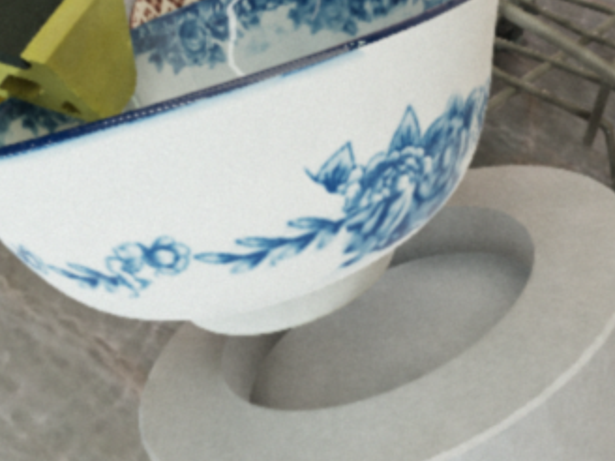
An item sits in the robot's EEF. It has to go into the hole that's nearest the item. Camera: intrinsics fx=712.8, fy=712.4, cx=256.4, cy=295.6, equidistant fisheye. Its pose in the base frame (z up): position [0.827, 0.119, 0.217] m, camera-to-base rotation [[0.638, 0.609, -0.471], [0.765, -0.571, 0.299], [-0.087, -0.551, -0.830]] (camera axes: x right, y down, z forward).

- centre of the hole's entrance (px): [371, 293]
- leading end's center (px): [287, 270]
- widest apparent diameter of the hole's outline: 338 px
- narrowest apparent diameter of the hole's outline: 160 px
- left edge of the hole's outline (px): [221, 368]
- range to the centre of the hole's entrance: 14.6 cm
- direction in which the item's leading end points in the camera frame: [0.31, 0.82, 0.48]
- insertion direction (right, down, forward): [0.45, 0.80, 0.39]
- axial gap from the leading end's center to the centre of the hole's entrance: 6.4 mm
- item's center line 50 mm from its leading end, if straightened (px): [179, 68]
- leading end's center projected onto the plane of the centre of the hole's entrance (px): [299, 293]

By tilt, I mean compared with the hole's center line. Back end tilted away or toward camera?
toward

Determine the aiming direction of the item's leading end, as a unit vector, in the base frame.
[0.47, -0.08, -0.88]

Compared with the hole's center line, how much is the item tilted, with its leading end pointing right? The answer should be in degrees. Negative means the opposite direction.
-8

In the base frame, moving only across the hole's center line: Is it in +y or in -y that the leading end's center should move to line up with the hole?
+y

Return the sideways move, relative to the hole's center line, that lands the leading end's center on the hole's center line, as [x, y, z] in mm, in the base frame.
[16.5, 5.5, 12.2]

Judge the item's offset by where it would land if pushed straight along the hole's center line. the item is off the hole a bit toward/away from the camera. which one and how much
away, 16.2 mm

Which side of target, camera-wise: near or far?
Far.

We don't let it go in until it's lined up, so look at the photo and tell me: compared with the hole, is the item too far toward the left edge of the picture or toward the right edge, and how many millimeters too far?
Toward the left edge, 13.7 mm
